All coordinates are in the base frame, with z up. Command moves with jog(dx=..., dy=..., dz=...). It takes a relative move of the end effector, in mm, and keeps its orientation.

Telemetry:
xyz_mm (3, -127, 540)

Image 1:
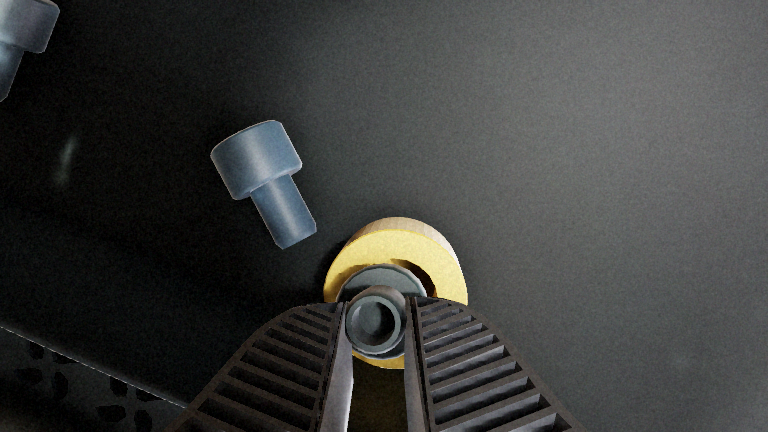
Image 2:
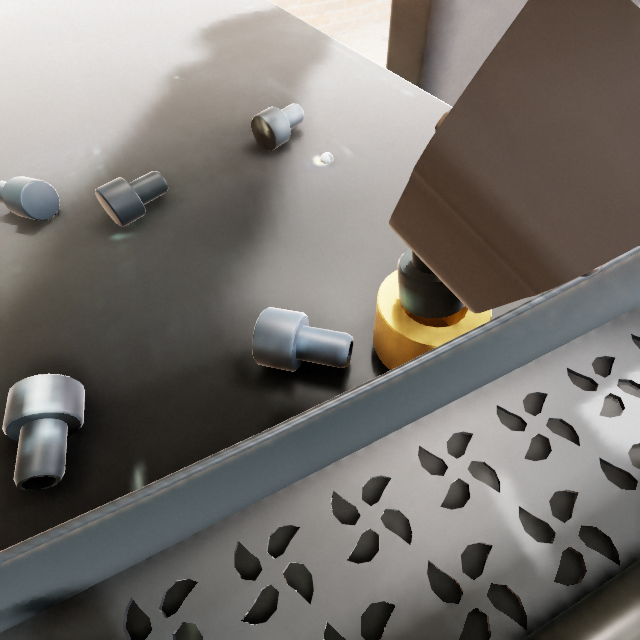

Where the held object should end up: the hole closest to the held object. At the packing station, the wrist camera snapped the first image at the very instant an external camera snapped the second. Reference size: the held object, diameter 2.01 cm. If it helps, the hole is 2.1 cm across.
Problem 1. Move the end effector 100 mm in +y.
jog(dx=0, dy=100, dz=0)
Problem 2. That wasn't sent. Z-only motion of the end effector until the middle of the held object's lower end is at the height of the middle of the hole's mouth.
jog(dx=0, dy=0, dz=-4)
